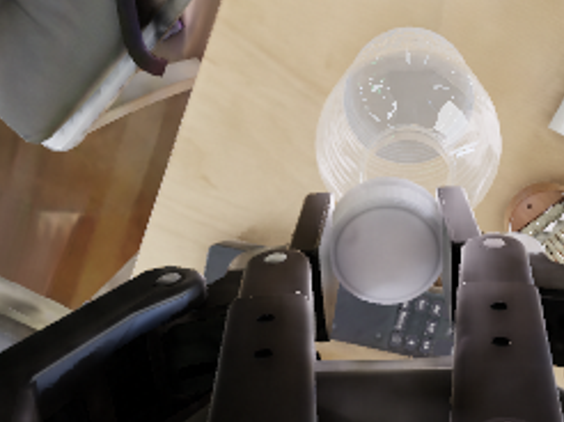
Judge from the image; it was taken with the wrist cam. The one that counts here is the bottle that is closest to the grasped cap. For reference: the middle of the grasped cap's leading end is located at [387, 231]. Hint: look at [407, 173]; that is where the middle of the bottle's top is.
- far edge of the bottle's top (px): [404, 219]
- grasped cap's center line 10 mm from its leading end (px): [387, 249]
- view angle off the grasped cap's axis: 25°
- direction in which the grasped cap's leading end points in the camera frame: [0.02, -0.36, 0.93]
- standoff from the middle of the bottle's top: 30.0 mm
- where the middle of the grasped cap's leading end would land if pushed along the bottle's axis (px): [390, 194]
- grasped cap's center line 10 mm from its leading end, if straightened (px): [385, 247]
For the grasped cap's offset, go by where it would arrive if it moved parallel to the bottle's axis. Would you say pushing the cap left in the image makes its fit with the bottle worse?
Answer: Yes
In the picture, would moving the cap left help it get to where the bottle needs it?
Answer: No
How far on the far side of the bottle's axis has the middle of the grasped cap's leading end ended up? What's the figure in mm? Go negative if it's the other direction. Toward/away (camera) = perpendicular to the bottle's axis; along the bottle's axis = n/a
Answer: 6.6
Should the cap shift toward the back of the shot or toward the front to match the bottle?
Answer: Toward the front
